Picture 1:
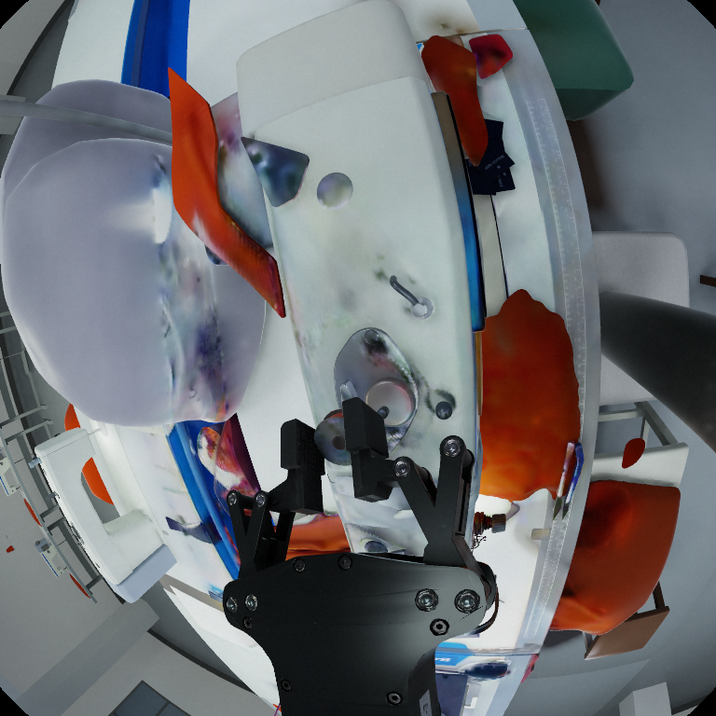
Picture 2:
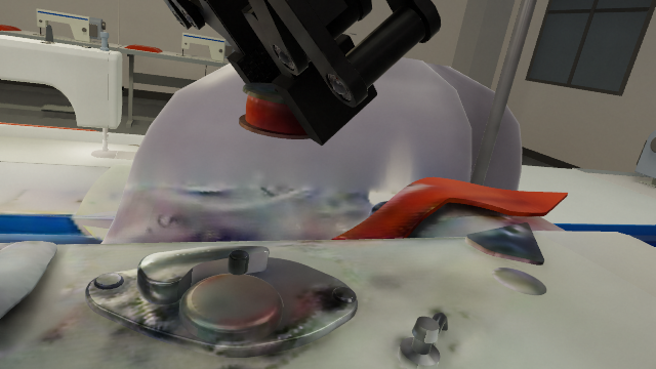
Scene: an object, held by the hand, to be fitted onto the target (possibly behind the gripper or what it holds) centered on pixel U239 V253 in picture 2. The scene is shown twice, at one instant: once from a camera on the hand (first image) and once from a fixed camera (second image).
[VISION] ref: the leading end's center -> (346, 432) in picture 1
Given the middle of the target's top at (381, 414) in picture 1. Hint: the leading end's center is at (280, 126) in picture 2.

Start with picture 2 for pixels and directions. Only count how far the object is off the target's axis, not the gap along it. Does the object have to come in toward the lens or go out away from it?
in
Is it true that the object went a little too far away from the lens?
Yes
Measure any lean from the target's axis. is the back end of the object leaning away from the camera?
no
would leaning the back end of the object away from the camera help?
yes
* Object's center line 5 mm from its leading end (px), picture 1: (343, 438)
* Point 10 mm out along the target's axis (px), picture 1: (376, 423)
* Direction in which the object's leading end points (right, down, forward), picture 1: [0.25, -0.28, 0.93]
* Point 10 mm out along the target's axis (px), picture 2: (242, 220)
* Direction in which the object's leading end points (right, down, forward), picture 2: [-0.15, 0.91, 0.38]
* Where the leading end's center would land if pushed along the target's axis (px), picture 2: (265, 247)
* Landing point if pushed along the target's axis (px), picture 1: (371, 400)
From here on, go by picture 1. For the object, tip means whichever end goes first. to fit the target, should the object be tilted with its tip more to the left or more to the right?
right
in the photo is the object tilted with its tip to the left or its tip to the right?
left
